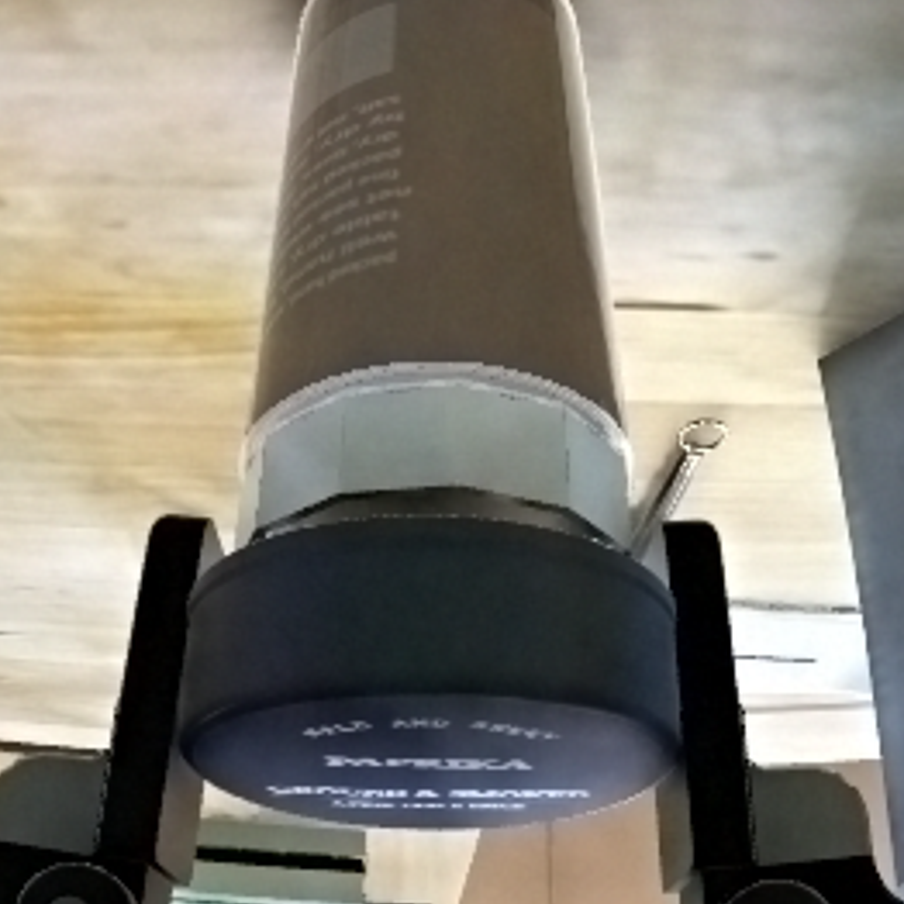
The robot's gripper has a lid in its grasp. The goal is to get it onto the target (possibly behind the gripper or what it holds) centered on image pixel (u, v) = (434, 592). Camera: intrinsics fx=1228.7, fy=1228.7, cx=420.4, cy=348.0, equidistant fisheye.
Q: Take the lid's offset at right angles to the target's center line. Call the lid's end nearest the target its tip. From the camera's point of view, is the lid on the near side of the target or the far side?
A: The near side.
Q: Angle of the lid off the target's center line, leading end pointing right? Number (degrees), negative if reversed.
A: 0
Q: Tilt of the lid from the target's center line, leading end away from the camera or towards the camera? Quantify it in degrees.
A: 2° towards
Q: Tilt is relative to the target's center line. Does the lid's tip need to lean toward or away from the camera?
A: It needs to lean away from the camera.
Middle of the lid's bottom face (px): (431, 629)
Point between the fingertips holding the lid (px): (433, 529)
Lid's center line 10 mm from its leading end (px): (430, 718)
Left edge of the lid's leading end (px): (190, 621)
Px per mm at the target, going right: 8.9
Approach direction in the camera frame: [0.02, -0.78, 0.62]
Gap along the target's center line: 7 mm
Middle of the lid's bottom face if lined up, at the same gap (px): (433, 647)
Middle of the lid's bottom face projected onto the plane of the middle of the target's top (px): (432, 573)
